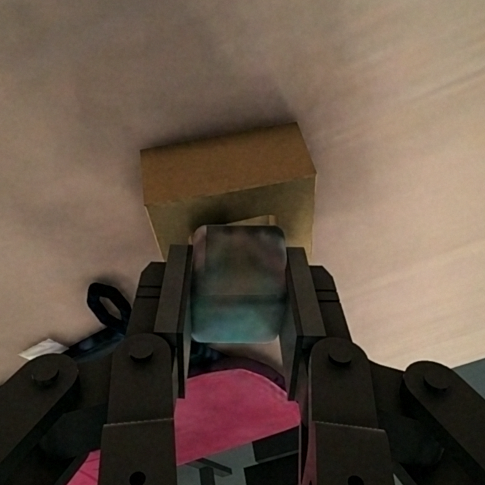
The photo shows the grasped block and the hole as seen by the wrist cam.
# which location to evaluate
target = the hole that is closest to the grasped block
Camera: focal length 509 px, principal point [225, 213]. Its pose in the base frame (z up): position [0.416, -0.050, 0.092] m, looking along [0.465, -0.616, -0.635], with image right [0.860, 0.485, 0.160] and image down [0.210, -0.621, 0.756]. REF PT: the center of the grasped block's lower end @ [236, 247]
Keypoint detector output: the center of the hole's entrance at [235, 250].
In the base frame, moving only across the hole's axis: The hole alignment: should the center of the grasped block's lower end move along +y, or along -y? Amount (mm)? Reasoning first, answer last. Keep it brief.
Move right ≈ -0.5 mm, along [0.79, 0.61, 0.00]
Move to the far side ≈ 7.7 mm, along [0.61, -0.79, 0.00]
y: -0.5 × 0.61 + 7.7 × -0.79 = -6.4 mm
So: 6.4 mm -y

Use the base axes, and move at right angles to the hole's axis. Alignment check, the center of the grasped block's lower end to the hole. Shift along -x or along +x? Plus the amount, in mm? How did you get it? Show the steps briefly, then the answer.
Move right ≈ -0.5 mm, along [0.79, 0.61, 0.00]
Move to the far side ≈ 7.7 mm, along [0.61, -0.79, 0.00]
x: -0.5 × 0.79 + 7.7 × 0.61 = 4.3 mm
So: 4.3 mm +x

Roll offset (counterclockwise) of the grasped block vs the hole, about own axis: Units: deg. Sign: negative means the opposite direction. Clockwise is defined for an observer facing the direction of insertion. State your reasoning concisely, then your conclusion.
Across its leading end, its midline runs from [195, 246] to [277, 249]
Matched to the hole, that would run from [196, 249] to [277, 245]
So it's rolled about 8° clockwise
So: -8

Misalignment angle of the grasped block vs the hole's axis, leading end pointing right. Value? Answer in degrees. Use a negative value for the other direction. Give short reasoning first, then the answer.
Leading end at [236, 247]
20 mm back along its center line: [236, 306]
If it were straight, that would be at [249, 305]
The difference has a component of 12.3 px left
At about 3.65 px/mm, that's 12.3 / 3.65 = 3.4 mm
Its back end leans asin(3.4 / 20) = 10° that way, so its leading end points right
So: +10

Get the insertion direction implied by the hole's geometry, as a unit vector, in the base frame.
[0.00, 0.00, -1.00]

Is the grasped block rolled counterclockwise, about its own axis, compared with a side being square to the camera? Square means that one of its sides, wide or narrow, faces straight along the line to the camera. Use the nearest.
No

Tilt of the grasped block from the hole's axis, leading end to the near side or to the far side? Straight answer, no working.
Far side

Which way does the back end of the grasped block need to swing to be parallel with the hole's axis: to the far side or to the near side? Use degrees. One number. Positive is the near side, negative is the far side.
-2

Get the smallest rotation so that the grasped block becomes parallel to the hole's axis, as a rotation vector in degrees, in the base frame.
[-4, 9, 0]

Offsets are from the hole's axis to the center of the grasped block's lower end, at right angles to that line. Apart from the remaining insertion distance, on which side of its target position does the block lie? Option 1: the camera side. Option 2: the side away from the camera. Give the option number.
1

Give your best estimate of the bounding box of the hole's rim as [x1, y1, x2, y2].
[185, 213, 279, 283]

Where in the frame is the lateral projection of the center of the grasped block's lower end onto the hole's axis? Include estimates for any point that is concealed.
[238, 262]

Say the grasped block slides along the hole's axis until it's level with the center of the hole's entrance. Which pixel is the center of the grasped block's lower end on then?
[234, 235]
